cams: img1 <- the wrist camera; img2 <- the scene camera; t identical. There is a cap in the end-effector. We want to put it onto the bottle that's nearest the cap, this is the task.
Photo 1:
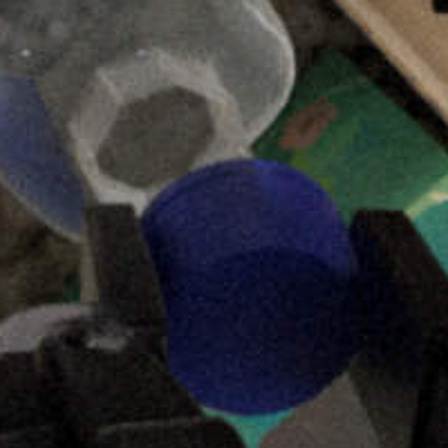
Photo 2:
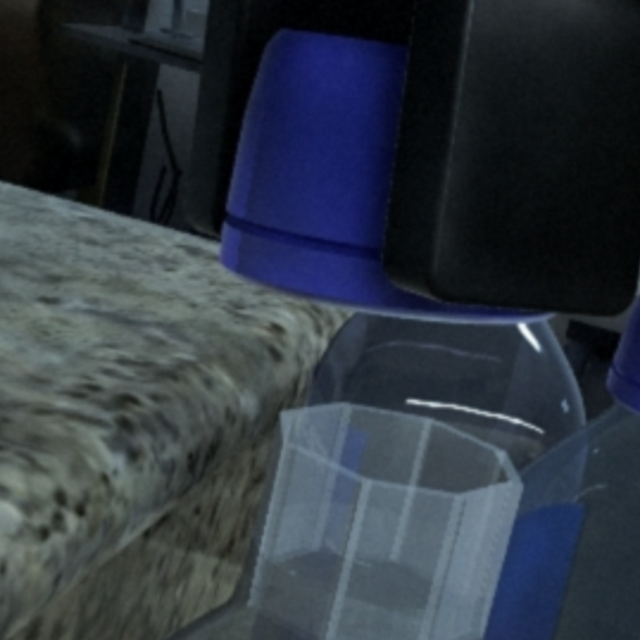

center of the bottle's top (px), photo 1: [169, 158]
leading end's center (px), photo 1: [234, 257]
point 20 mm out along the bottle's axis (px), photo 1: [203, 206]
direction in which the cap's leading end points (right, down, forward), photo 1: [-0.02, -0.46, 0.89]
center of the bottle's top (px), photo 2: [400, 447]
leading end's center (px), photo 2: [395, 290]
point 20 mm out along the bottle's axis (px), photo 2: [446, 258]
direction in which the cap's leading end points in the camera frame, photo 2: [-0.15, 0.97, 0.19]
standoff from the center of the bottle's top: 18 mm
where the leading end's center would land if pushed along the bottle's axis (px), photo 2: [352, 469]
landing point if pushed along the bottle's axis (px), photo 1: [202, 212]
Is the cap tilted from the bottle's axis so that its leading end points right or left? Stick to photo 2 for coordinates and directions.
right
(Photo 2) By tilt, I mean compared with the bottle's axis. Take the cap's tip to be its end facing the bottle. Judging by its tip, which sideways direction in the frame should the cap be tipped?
Left
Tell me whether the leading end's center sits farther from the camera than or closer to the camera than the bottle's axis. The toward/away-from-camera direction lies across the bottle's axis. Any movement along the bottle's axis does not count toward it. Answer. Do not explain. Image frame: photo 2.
closer
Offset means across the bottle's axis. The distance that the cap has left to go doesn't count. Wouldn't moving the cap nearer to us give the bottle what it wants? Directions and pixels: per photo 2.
No
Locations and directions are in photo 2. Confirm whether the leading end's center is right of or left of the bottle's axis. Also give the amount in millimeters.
left, 4 mm
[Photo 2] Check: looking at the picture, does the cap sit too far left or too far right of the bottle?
Too far left
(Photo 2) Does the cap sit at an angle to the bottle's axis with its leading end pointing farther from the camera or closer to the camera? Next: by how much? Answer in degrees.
closer, 3°
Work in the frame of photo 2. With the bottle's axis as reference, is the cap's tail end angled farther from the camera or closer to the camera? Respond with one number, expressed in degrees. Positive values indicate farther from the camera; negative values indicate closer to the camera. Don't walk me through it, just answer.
3
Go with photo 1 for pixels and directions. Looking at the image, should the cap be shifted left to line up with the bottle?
Yes
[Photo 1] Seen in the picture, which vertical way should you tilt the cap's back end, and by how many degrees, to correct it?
Up, 3°
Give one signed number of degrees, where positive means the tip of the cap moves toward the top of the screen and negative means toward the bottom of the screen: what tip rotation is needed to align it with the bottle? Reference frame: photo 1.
-3
